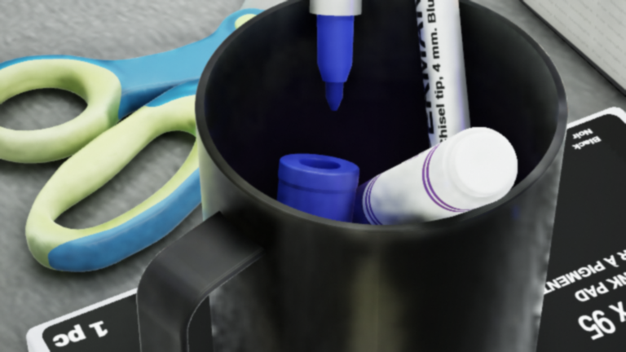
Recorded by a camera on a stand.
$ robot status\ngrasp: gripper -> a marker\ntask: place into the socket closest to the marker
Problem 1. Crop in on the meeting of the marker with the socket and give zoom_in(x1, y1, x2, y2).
zoom_in(250, 0, 480, 230)
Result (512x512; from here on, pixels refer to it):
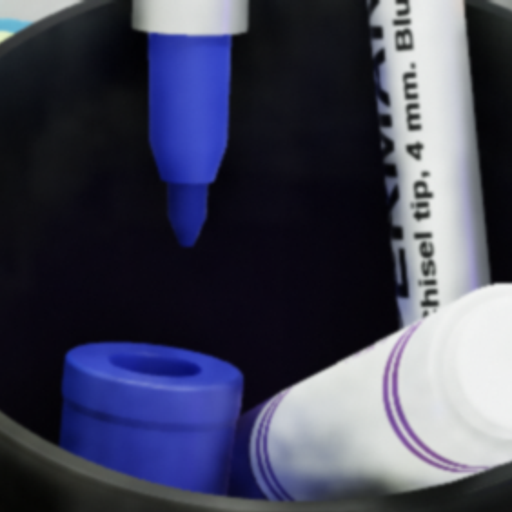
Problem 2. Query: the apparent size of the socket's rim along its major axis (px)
89 px
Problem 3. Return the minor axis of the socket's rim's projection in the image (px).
21 px
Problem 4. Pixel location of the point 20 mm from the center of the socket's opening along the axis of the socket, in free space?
(176, 180)
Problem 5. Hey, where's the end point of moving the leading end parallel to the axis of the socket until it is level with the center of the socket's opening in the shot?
(172, 363)
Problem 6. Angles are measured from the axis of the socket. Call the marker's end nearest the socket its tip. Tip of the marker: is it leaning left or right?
Right.
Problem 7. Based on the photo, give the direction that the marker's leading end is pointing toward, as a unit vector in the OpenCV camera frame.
[-0.02, 0.98, 0.19]
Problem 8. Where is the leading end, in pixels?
(186, 245)
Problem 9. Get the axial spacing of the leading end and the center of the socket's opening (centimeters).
1.3 cm
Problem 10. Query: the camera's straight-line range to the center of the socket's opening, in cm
46.0 cm
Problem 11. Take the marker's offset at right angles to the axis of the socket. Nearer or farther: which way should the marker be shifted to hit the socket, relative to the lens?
Nearer
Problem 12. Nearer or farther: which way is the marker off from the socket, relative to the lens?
Farther
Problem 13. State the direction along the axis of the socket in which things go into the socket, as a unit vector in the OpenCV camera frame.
[-0.11, 0.97, 0.24]
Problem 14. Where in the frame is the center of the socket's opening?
(154, 364)
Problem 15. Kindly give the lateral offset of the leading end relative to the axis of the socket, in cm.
0.2 cm
